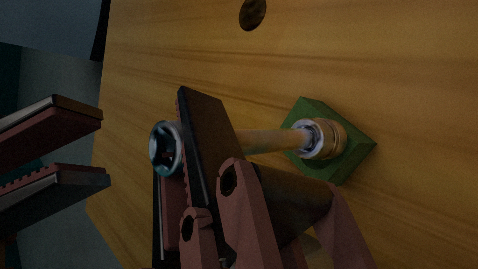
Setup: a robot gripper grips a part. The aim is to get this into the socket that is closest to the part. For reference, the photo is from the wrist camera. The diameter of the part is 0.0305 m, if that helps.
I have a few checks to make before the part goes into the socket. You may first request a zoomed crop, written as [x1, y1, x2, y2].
[210, 10, 430, 230]
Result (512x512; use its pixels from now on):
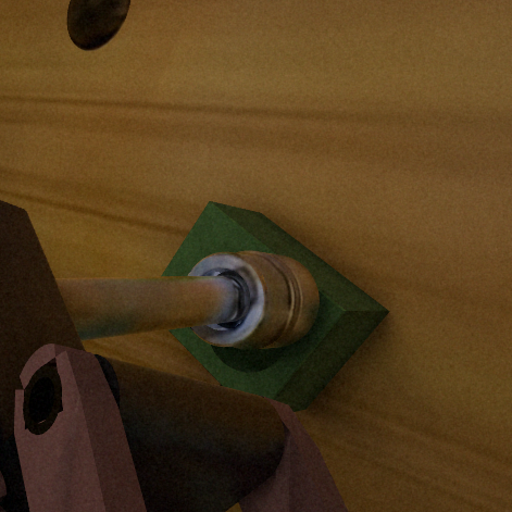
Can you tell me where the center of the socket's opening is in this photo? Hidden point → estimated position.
(246, 326)
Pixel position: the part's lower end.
(274, 301)
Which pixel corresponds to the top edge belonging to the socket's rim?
(246, 280)
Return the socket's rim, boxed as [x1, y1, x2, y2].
[207, 280, 289, 372]
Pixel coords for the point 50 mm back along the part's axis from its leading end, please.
(196, 298)
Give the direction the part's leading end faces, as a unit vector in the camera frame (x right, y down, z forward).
[0.67, 0.03, 0.75]
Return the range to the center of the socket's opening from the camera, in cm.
23.2 cm
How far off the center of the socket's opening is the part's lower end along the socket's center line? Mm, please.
3.8 mm
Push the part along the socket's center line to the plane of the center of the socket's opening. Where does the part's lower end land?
(279, 301)
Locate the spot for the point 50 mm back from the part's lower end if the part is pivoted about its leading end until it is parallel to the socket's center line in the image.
(186, 297)
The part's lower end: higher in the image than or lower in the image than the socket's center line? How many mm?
Higher, 8.7 mm
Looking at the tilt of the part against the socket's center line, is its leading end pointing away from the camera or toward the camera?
Away
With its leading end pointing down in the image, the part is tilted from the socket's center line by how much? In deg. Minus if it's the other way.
0
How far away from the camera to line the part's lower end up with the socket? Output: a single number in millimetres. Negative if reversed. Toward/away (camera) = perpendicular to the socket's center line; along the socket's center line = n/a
12.3
